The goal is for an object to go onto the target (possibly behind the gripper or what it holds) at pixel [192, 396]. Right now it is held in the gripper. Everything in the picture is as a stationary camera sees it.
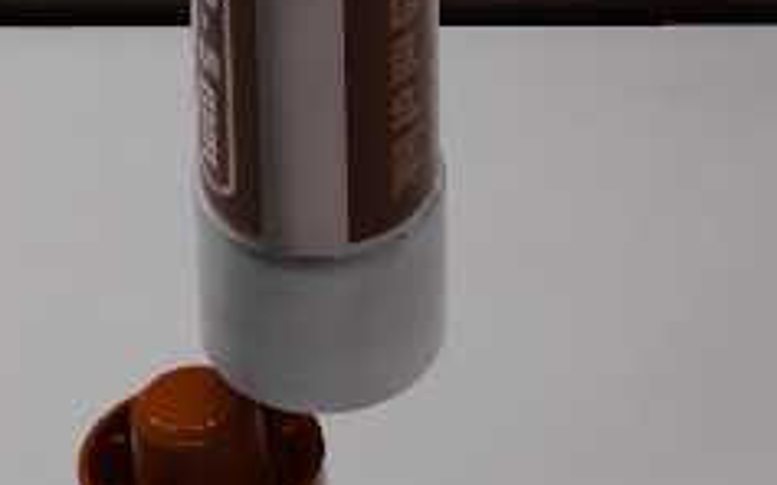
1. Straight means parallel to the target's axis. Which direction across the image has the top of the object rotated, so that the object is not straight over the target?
Right
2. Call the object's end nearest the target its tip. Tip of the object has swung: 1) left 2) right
1
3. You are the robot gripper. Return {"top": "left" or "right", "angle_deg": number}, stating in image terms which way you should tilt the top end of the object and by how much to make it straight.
{"top": "left", "angle_deg": 4}
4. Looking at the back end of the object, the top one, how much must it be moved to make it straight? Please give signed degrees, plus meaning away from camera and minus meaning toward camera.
+8°
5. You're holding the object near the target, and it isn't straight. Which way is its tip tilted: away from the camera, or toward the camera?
away
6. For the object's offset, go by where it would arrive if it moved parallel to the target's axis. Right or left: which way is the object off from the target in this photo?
It's off to the right.
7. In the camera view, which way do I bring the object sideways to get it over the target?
To the left
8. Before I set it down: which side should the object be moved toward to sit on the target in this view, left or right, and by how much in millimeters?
Left, 10.0 millimeters
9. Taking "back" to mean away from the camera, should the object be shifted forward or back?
forward
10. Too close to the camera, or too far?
Too far.
